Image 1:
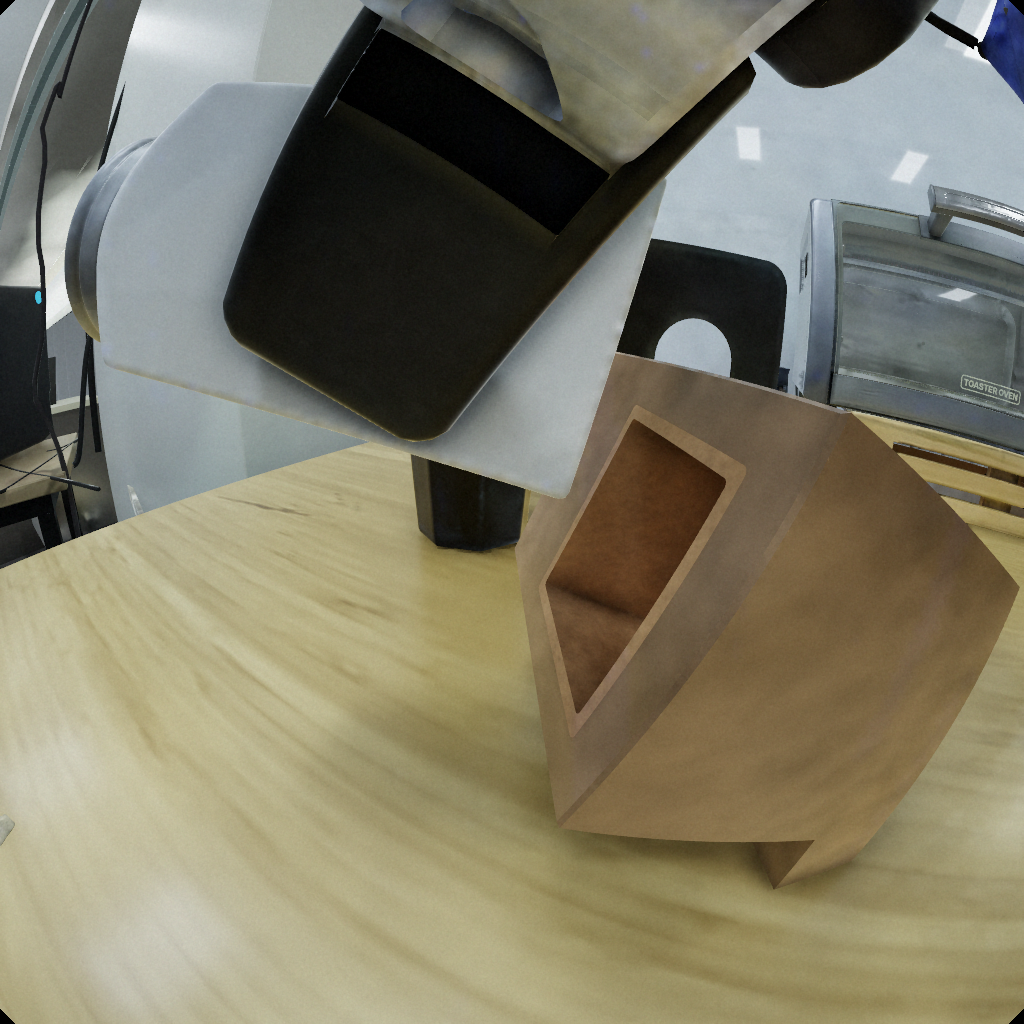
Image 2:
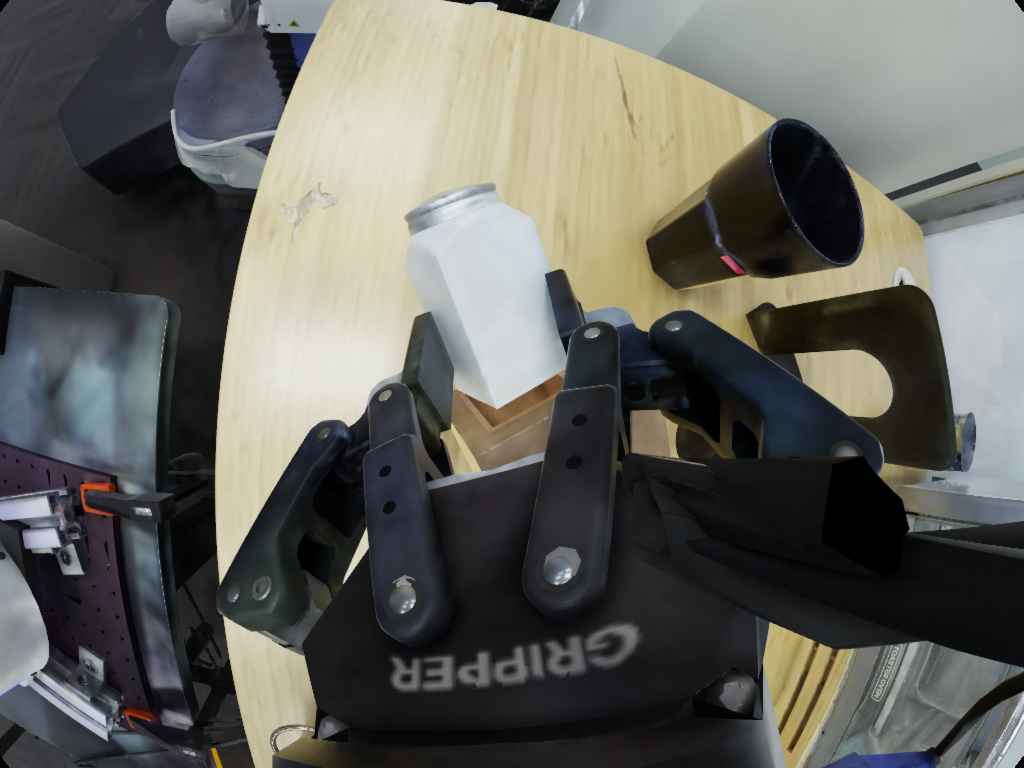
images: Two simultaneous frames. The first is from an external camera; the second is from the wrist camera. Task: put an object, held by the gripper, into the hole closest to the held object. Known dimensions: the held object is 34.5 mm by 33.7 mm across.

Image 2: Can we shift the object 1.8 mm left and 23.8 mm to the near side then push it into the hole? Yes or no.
No. That move goes the wrong way. Swing the object's tail end 7° to the near side, pivoting on its leading end. Turn it 9° clockwise, as seen from its tail end. Shift the object 1.8 mm left and 23.8 mm to the far side. Then slide it straight in.

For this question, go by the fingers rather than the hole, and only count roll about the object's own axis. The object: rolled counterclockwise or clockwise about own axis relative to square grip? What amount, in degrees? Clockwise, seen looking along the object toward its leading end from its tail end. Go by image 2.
counterclockwise, 34°
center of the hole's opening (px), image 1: (612, 547)
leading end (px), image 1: (583, 348)
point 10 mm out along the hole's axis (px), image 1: (553, 522)
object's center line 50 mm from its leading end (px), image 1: (219, 252)
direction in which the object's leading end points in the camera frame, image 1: [0.95, 0.29, 0.14]
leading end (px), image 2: (515, 376)
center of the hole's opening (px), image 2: (515, 389)
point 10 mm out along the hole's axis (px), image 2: (507, 369)
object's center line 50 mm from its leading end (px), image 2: (465, 241)
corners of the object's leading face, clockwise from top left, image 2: (456, 390), (529, 350), (580, 361), (497, 410)
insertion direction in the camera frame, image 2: [0.32, 0.82, 0.47]
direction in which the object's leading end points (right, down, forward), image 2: [0.33, 0.87, 0.36]
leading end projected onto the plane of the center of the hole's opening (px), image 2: (530, 416)
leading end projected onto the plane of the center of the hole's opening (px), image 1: (701, 411)

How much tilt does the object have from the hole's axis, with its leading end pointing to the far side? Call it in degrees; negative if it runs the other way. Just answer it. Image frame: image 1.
-3

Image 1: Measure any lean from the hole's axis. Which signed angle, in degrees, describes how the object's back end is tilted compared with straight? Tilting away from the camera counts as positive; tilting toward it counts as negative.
+3°
